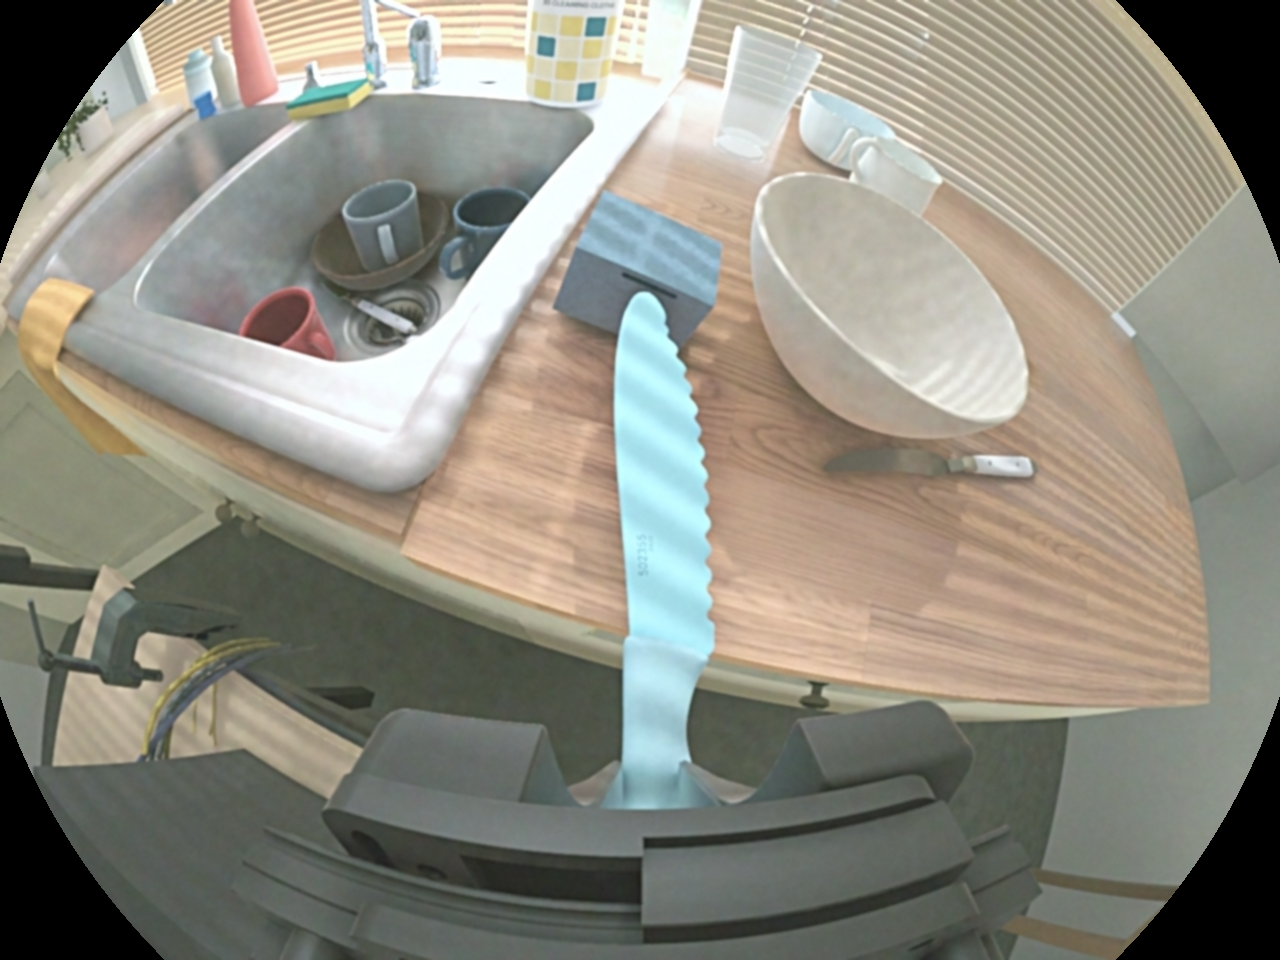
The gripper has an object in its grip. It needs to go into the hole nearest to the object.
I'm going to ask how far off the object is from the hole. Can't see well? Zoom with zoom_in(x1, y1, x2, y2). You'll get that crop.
zoom_in(480, 250, 780, 550)
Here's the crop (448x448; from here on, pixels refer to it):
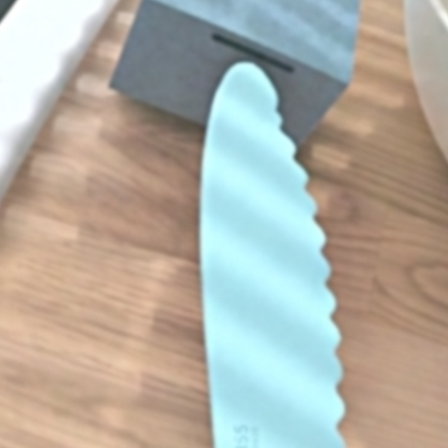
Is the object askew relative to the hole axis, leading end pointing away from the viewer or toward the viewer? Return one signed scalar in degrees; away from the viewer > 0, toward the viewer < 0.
-2
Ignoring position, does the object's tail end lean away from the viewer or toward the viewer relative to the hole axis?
away
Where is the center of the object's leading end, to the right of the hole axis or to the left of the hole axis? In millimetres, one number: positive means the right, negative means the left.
-0.5
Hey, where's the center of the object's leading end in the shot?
(248, 64)
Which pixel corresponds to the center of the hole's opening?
(253, 53)
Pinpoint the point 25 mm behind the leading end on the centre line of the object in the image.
(250, 122)
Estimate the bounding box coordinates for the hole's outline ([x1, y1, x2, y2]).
[211, 34, 294, 72]
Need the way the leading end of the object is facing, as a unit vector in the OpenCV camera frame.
[-0.02, -0.93, 0.36]
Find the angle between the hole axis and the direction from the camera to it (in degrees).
42 degrees
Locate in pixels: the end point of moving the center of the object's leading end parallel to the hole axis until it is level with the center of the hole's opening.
(251, 53)
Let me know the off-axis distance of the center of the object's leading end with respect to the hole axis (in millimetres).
0.6 mm
